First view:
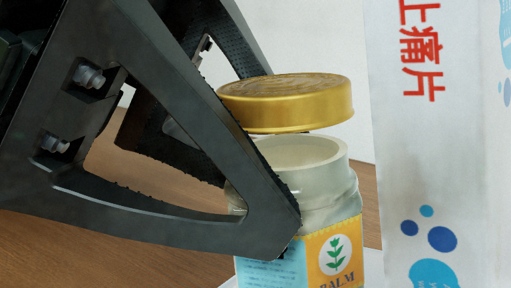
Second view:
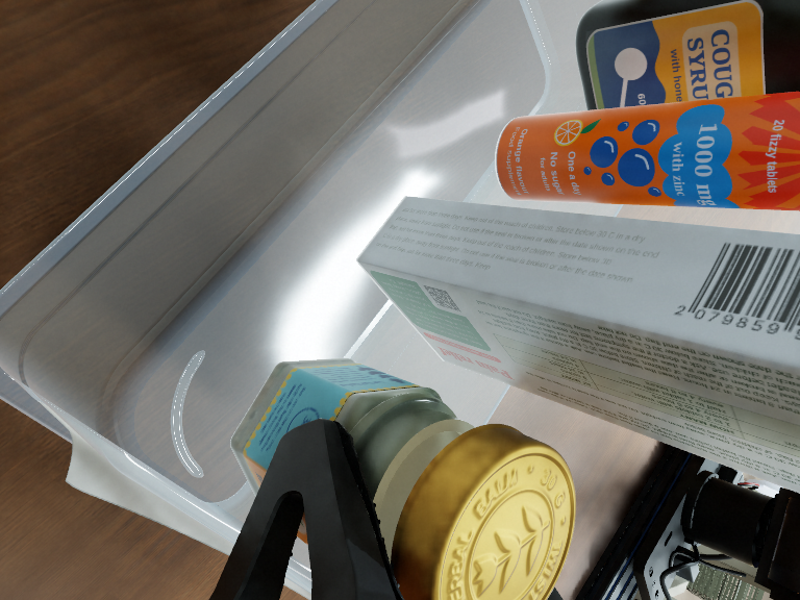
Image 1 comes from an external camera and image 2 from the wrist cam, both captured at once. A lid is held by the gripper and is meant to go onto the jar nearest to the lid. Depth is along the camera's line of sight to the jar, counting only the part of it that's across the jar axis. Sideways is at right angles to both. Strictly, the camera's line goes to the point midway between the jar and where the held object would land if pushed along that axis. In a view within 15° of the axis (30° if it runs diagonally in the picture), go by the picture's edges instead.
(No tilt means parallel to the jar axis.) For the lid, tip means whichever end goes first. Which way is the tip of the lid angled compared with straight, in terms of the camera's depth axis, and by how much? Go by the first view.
Toward the camera, 3°
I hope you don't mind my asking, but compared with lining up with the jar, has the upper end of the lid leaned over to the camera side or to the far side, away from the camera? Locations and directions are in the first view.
Far side
